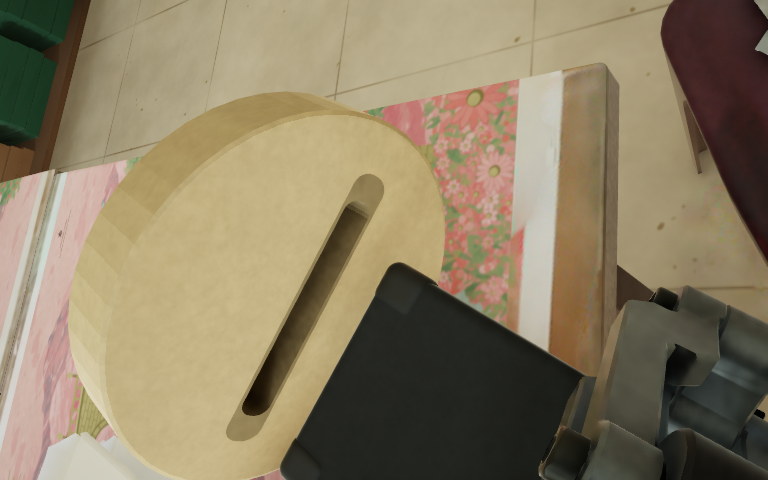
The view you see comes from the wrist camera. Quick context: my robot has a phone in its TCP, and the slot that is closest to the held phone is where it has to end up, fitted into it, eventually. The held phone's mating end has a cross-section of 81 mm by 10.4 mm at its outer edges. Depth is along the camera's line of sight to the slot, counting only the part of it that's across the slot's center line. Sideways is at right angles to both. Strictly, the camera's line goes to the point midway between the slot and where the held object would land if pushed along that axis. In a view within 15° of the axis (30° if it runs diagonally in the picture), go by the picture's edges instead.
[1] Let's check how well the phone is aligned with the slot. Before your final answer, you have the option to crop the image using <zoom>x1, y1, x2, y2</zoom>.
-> <zoom>130, 40, 530, 440</zoom>
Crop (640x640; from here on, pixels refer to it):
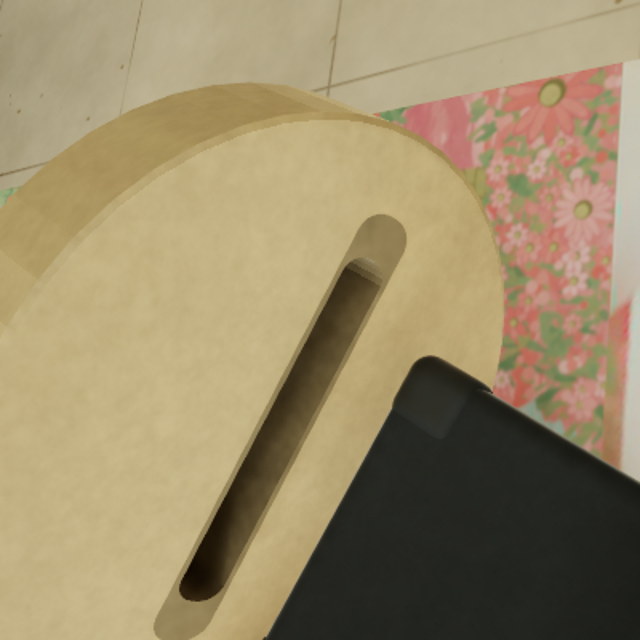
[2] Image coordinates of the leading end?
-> (333, 520)
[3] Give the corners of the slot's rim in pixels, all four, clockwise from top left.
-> (353, 250), (389, 269), (215, 603), (171, 599)
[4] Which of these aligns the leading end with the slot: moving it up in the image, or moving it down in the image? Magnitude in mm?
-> 8 mm up
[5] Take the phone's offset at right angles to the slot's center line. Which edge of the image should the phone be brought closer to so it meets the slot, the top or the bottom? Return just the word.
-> top
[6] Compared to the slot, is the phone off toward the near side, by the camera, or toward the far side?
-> Toward the far side, 8 mm.
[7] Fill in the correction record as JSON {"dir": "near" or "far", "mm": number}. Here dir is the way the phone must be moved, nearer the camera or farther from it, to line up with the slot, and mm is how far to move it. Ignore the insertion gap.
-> {"dir": "near", "mm": 8}
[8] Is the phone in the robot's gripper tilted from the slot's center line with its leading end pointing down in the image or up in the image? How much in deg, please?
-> 0 degrees
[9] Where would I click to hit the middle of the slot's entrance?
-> (282, 432)
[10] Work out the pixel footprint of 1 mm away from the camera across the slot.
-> 3.1
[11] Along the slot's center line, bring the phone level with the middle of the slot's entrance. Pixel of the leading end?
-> (277, 475)
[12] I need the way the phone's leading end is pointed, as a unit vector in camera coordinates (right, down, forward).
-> [-0.67, -0.38, 0.64]
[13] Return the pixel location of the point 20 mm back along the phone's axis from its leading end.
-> (397, 572)
